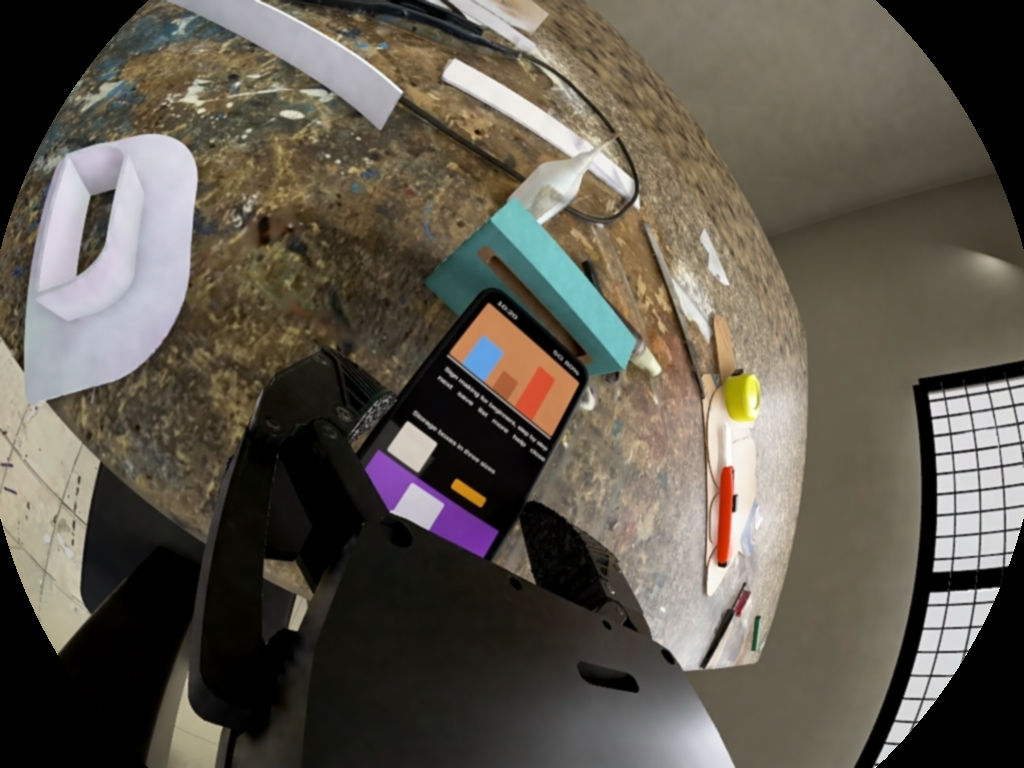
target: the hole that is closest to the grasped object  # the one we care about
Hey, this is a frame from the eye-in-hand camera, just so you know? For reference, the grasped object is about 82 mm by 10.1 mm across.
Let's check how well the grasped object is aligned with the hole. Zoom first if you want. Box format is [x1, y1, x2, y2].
[330, 140, 730, 540]
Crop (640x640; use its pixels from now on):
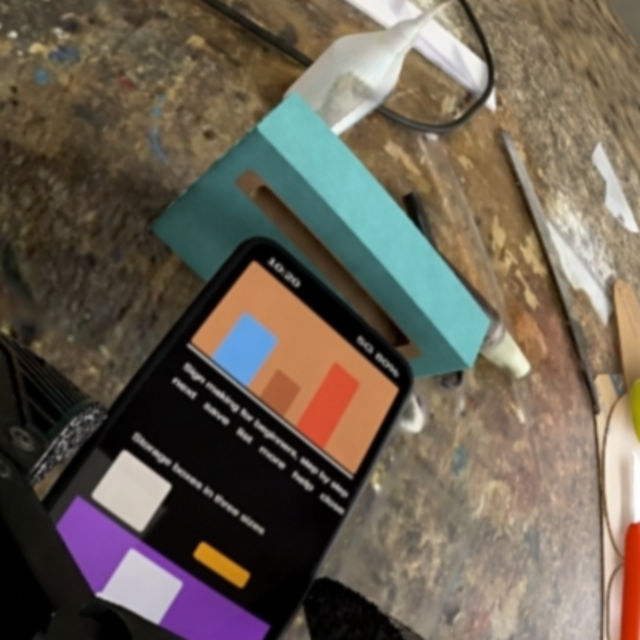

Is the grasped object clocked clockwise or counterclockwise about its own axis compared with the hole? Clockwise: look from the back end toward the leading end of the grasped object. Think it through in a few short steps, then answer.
Across its leading end, its midline runs from (264, 238) to (407, 367)
Matched to the hole, that would run from (271, 233) to (398, 369)
So it's rolled about 8° counterclockwise
=> Counterclockwise

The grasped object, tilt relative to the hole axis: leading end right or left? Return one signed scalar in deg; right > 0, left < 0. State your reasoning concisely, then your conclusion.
Leading end at (338, 304)
50 mm back along its center line: (269, 413)
If it were straight, that would be at (270, 413)
The difference has a component of 1.2 px left
At about 3.16 px/mm, that's 1.2 / 3.16 = 0.4 mm
Its back end leans asin(0.4 / 50) = 0° that way
=> 0

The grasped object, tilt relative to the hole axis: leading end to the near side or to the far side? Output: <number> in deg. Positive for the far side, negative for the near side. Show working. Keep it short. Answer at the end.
If it were straight, the grasped object would be seen about 54° from end-on
It's seen about 54° from end-on
Its back end leans 54 - 54 = 0°
=> 0
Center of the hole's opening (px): (334, 270)
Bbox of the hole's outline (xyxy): [251, 185, 407, 346]
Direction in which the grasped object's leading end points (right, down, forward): [0.48, -0.76, 0.44]
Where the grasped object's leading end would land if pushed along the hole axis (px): (351, 285)
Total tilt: 0 degrees
